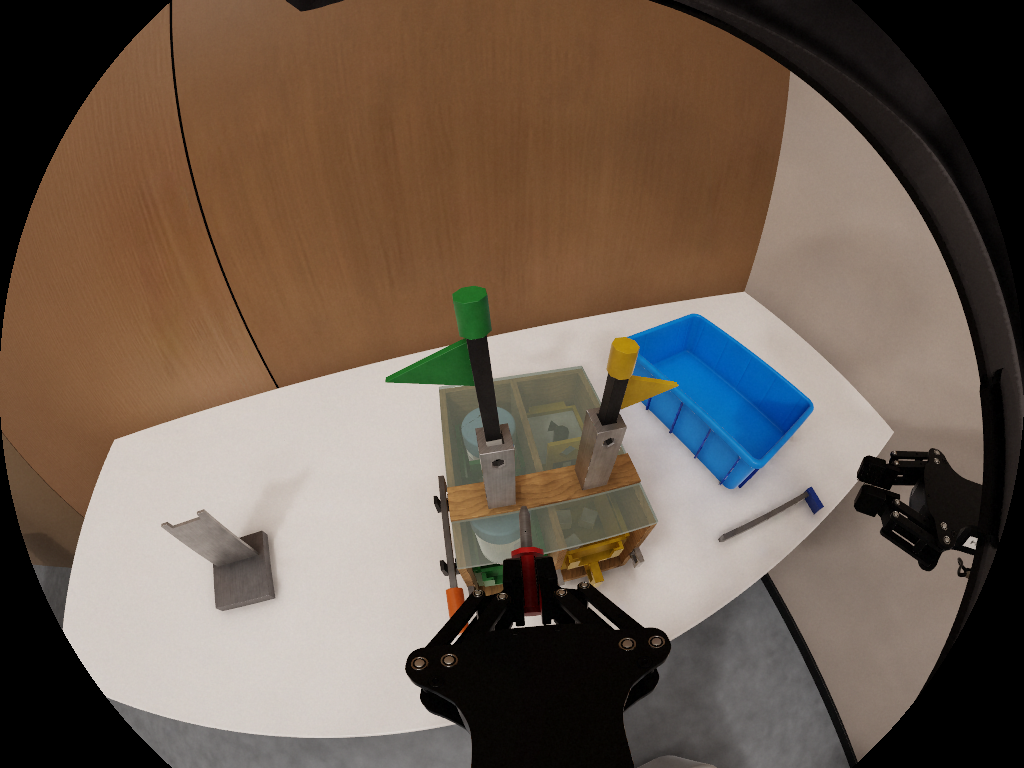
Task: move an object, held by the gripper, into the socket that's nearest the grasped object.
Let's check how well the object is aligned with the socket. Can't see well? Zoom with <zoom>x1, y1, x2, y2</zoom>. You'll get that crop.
<zoom>460, 420, 610, 570</zoom>
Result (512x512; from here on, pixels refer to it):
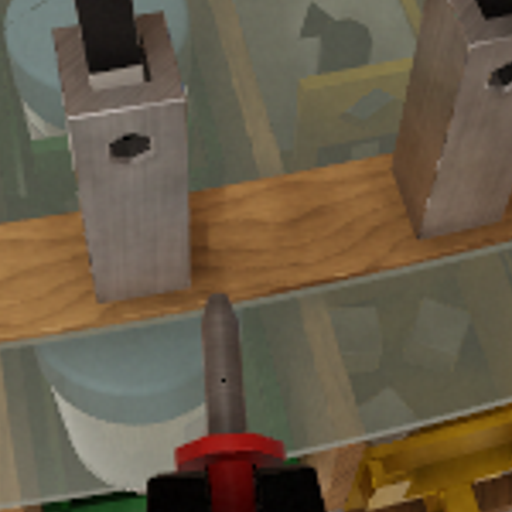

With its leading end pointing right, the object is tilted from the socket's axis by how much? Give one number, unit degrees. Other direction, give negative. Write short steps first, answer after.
Leading end at (217, 296)
30 mm back along its center line: (230, 470)
If it were straight, that would be at (260, 467)
The difference has a component of 30.5 px left
At about 6.8 px/mm, that's 30.5 / 6.8 = 4.5 mm
Its rear end leans asin(4.5 / 30) = 9° that way, so its leading end points right
=> +9

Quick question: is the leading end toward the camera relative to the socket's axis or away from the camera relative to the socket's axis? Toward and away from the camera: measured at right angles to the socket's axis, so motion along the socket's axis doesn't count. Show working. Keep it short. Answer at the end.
Leading end at (217, 296), socket at (130, 149)
Gap along the axis ≈ 30.1 mm
Pushed straight in, it lands at (180, 146)
Its miss has a component of 8.5 px away from the camera
Scale that way ≈ 3.19 px/mm
Offset = 8.5 / 3.19 = 2.7 mm
=> Away

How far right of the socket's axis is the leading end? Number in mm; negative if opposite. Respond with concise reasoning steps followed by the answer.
Leading end at (217, 296), socket at (130, 149)
Gap along the axis ≈ 30.1 mm
Pushed straight in, it lands at (180, 146)
Its miss has a component of 49.3 px right
Scale that way ≈ 5.78 px/mm
Offset = 49.3 / 5.78 = 8.5 mm
=> +8.5

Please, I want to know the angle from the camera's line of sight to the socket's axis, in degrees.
56°

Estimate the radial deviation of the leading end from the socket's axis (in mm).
8.9 mm
